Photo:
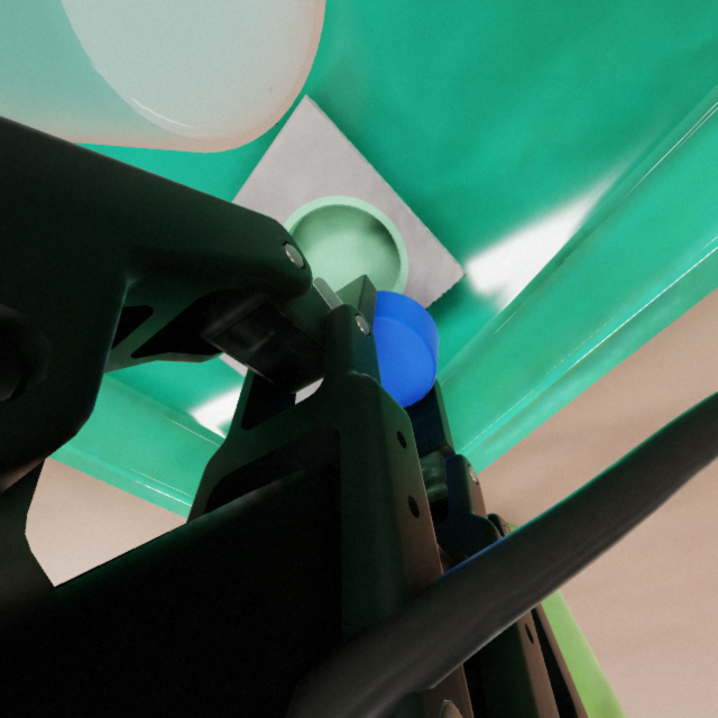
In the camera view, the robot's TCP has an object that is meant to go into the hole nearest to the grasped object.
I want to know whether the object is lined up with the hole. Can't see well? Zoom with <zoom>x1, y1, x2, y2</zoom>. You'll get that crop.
<zoom>190, 130, 570, 510</zoom>
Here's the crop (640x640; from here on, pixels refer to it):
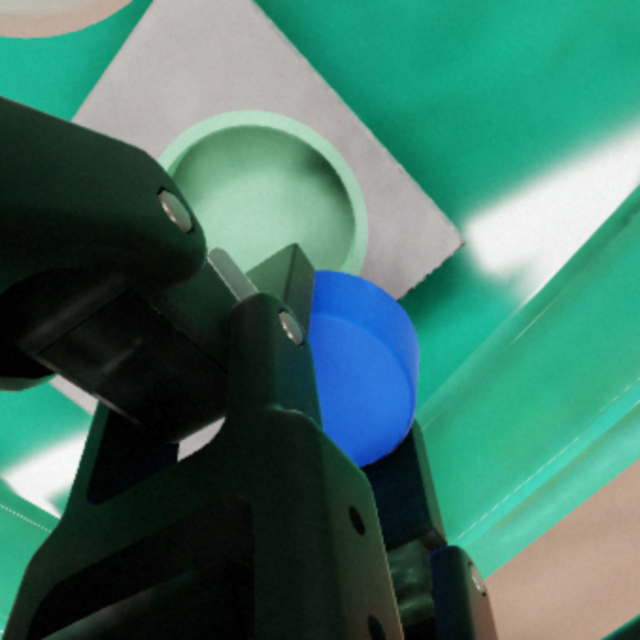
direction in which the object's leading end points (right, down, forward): [0.22, -0.56, 0.80]
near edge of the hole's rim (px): (268, 126)
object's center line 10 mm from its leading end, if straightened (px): (327, 376)
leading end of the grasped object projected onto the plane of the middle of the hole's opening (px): (328, 343)
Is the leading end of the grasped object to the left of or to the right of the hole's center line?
right
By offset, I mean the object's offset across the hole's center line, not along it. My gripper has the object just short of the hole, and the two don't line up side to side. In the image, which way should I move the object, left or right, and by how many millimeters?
Left, 19.7 mm
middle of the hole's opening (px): (253, 236)
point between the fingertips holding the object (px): (318, 361)
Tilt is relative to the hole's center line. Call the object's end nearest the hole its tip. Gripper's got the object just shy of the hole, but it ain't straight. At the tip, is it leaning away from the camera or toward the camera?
Toward
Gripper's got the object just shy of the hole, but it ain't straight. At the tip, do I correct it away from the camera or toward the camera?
Away
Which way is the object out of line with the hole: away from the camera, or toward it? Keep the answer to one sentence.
It is out of line away from the camera.
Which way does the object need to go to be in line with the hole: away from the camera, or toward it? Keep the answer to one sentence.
It needs to go toward the camera.
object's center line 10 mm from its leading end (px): (319, 380)
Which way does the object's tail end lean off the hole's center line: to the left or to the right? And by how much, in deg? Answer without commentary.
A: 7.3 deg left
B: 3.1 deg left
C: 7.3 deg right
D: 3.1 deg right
A
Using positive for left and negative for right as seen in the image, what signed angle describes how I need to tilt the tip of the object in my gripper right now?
7.3°
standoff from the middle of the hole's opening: 5.1 mm
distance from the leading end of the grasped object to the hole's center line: 28.3 mm
